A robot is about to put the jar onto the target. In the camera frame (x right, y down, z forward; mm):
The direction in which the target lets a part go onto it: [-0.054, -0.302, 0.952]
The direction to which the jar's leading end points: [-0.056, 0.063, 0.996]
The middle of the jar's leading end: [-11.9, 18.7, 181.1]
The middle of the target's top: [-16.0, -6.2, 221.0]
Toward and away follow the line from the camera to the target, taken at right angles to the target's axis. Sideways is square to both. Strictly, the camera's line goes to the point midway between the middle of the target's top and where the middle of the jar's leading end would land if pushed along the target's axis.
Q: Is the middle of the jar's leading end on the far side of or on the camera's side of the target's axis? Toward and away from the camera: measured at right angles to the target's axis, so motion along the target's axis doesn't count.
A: Far side

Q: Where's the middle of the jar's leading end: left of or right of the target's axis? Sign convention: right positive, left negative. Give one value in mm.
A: +2.3

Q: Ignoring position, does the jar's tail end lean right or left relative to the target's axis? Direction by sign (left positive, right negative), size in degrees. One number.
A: +1

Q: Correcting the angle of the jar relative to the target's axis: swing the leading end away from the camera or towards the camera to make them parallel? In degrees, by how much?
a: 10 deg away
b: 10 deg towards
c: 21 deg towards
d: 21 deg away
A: c
